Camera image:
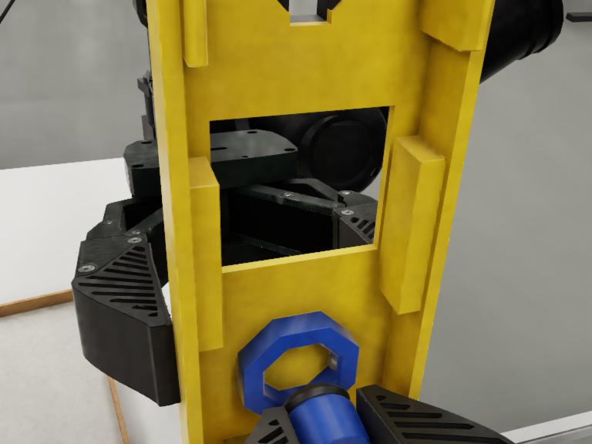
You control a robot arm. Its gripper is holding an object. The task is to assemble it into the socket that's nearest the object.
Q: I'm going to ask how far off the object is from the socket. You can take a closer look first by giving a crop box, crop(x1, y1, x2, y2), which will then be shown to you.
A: crop(230, 274, 400, 444)
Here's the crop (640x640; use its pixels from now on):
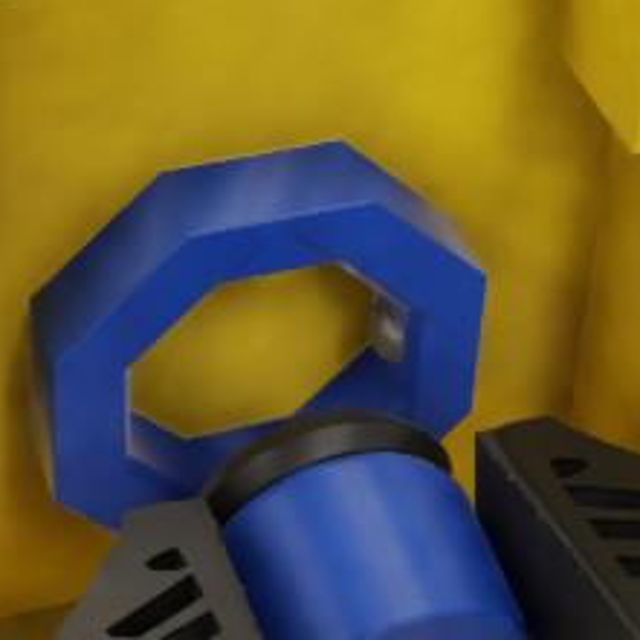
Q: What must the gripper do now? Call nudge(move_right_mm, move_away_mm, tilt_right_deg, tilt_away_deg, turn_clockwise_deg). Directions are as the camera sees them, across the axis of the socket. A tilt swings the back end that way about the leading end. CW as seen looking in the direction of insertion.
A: nudge(0.5, -3.7, 3, -7, 0)
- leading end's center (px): x=309, y=489
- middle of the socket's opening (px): x=271, y=391
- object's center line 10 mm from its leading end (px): x=352, y=597
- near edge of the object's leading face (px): x=276, y=419
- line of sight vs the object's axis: 57.5°
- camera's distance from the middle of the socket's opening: 19.5 cm
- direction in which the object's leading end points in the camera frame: [-0.31, -0.60, 0.74]
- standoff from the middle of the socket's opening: 7.3 mm
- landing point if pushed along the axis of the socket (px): x=279, y=423
